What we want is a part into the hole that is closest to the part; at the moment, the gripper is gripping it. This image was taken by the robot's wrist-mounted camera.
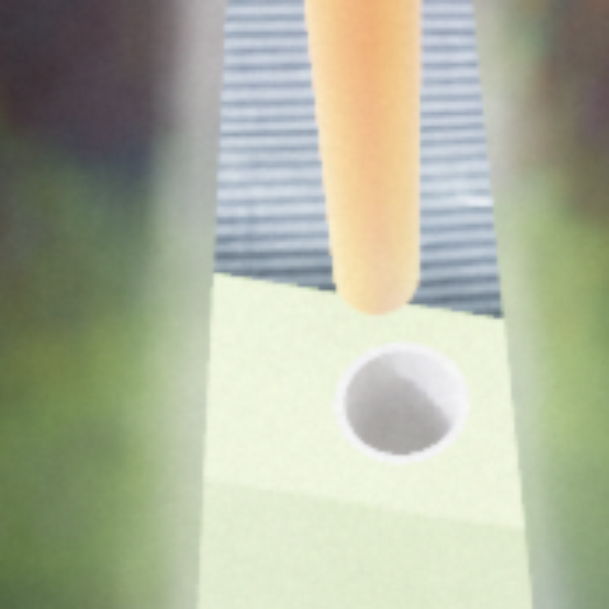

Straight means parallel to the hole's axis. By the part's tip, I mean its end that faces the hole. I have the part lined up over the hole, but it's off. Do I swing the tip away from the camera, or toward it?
Toward the camera.
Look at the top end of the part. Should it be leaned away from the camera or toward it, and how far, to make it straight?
Away from the camera, 12.7 degrees
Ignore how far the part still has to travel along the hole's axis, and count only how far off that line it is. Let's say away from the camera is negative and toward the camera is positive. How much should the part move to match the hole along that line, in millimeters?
+3 mm
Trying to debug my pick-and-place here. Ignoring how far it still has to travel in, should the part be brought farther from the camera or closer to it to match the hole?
Closer
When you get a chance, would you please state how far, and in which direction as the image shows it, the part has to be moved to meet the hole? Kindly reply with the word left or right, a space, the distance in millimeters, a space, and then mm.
right 2 mm
